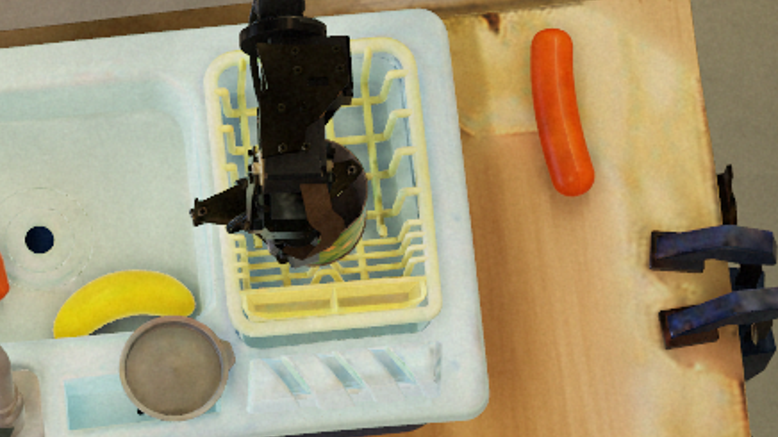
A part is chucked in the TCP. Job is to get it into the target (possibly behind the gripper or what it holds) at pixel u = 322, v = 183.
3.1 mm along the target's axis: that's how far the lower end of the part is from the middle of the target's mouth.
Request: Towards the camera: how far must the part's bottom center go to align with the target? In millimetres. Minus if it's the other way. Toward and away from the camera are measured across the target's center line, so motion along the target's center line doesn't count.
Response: -21.4
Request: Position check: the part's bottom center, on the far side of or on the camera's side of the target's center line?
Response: Camera's side
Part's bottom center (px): (312, 214)
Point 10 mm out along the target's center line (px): (323, 178)
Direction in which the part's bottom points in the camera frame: [-0.01, 0.29, 0.96]
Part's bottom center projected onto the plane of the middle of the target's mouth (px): (312, 216)
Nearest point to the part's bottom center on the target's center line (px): (322, 182)
